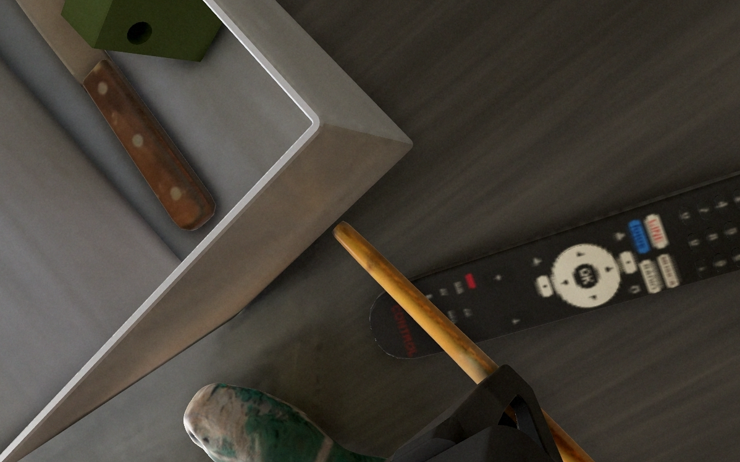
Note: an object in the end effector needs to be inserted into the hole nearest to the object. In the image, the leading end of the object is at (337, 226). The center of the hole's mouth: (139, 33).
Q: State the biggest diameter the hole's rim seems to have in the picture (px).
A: 27 px
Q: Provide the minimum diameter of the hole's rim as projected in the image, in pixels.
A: 21 px
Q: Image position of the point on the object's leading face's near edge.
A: (336, 225)
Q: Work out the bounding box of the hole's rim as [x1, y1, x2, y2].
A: [127, 21, 152, 44]
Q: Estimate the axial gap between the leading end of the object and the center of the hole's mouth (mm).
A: 116 mm
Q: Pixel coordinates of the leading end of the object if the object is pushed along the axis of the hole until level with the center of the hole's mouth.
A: (149, 29)
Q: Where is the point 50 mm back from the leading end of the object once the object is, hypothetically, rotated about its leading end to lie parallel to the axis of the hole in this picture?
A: (425, 318)
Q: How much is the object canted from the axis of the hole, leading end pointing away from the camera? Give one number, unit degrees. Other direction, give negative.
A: -1
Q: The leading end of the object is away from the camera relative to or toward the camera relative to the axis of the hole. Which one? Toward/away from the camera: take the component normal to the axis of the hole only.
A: Away
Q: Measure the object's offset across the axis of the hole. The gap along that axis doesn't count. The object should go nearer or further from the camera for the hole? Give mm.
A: Nearer, 2 mm.
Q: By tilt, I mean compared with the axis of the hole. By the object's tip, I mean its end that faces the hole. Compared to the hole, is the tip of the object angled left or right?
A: Left.
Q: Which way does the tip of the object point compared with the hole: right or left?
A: Left
